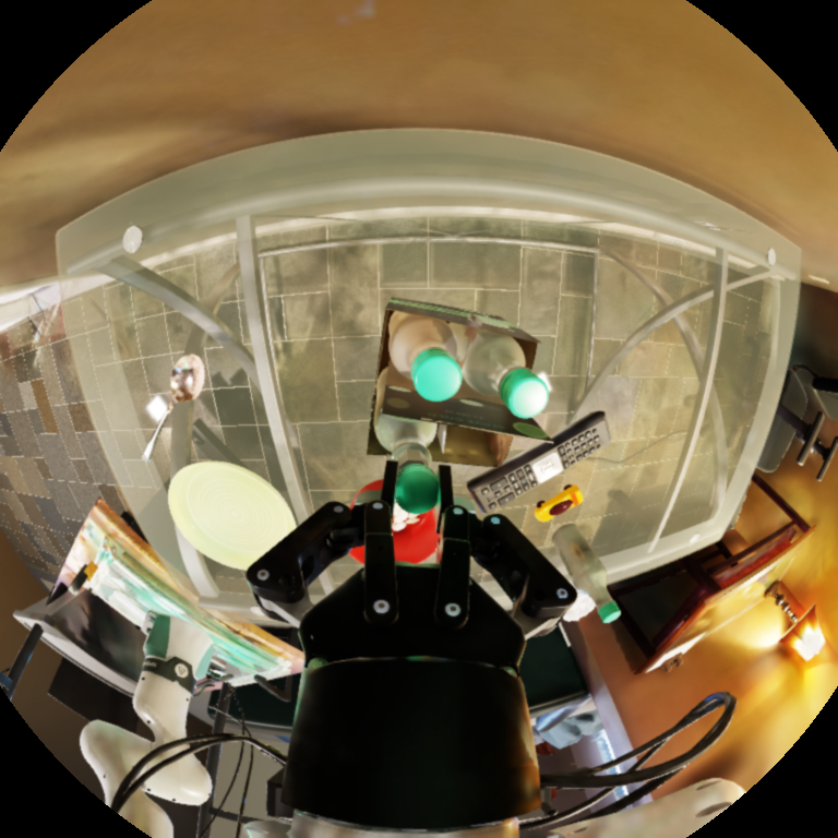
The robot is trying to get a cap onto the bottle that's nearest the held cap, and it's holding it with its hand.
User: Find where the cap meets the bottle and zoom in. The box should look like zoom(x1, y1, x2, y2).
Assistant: zoom(350, 430, 460, 540)
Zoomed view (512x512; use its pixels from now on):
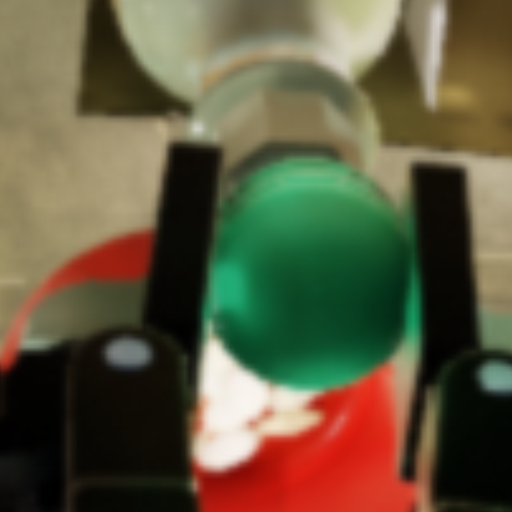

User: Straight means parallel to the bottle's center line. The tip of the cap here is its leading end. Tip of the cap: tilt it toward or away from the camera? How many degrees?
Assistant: Toward, 20°

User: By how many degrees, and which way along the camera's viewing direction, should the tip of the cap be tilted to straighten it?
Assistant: 20° toward the camera

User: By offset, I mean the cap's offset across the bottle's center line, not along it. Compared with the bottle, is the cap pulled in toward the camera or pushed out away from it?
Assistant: Pushed out

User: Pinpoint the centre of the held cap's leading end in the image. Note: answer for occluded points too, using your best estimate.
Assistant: (308, 255)

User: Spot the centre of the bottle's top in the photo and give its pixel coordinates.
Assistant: (290, 206)

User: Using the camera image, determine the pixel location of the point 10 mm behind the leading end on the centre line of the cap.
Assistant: (310, 278)

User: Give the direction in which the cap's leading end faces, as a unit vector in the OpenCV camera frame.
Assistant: [-0.04, -0.09, 1.00]

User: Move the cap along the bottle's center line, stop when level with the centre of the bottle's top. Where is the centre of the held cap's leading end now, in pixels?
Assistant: (304, 232)

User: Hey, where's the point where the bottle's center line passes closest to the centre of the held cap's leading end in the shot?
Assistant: (293, 229)

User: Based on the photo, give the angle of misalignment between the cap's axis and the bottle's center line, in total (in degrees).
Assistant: 20
